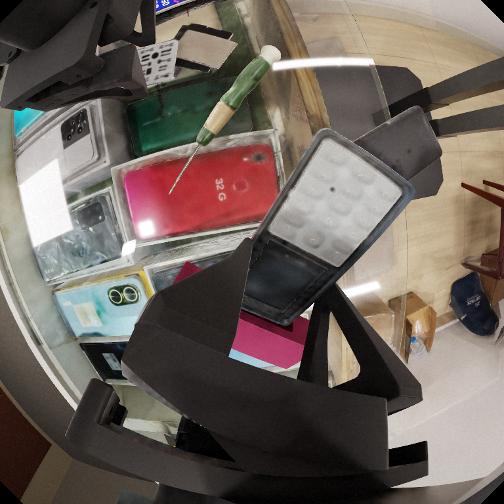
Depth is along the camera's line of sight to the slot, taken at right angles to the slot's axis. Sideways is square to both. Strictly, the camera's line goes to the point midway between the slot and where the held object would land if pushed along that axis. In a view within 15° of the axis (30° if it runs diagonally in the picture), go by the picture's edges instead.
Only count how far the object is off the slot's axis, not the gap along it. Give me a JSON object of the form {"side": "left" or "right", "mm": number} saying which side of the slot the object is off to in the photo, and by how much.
{"side": "left", "mm": 2}
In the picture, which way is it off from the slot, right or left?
left
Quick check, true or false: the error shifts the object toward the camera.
True
